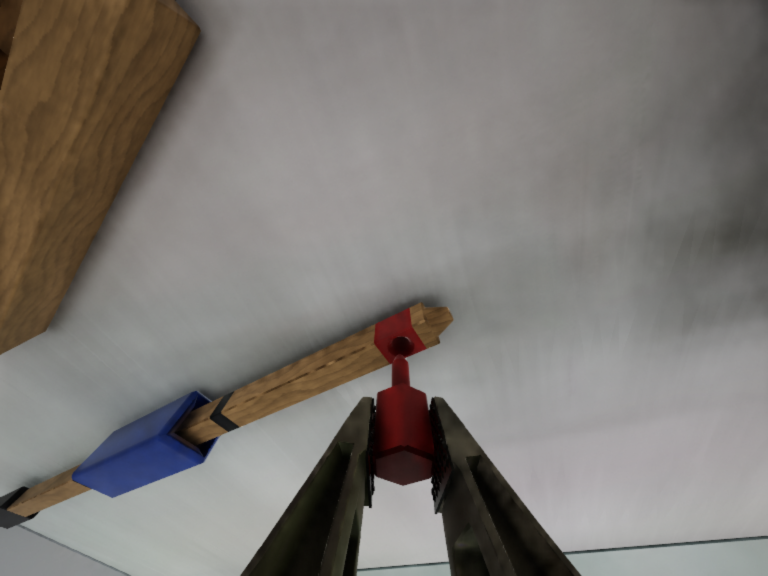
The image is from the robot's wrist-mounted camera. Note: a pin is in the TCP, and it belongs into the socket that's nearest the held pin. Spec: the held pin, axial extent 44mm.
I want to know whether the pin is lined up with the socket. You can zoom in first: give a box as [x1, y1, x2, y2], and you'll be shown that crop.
[330, 300, 450, 420]
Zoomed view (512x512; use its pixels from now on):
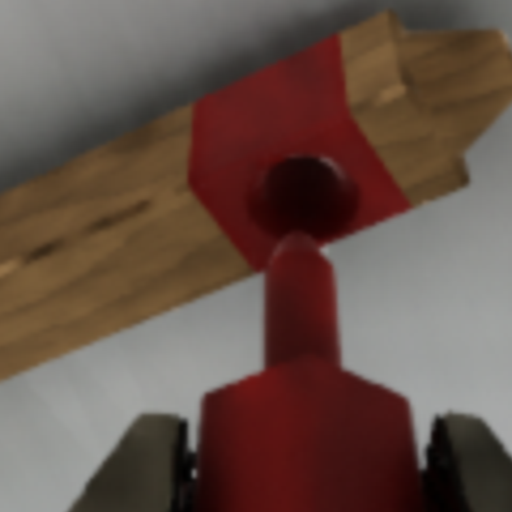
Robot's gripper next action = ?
Shift the pin 0.7 mm to the right and 3.2 mm away from the viewer. Then slide it straight in.
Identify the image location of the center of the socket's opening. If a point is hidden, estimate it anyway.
(302, 199)
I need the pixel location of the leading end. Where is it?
(298, 241)
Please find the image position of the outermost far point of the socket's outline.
(304, 238)
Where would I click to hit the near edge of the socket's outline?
(300, 157)
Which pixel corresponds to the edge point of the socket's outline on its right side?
(355, 197)
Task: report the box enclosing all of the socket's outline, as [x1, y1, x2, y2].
[250, 158, 354, 238]
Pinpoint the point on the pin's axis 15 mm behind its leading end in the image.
(302, 360)
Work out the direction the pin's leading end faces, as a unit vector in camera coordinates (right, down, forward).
[0.03, -0.46, 0.89]
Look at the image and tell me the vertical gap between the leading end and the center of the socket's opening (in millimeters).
9.8
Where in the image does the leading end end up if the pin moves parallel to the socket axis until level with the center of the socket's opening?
(295, 177)
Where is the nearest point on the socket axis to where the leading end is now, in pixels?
(305, 264)
